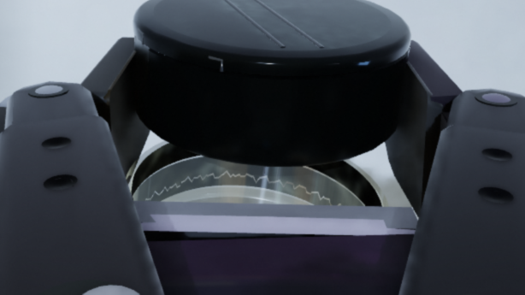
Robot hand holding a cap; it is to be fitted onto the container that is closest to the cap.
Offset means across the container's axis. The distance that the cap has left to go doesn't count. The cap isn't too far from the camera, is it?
Yes, it is.
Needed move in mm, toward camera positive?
19.5 mm
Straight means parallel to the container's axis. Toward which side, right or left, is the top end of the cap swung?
left
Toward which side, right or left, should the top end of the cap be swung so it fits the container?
right
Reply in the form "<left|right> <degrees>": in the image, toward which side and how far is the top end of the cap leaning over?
left 4
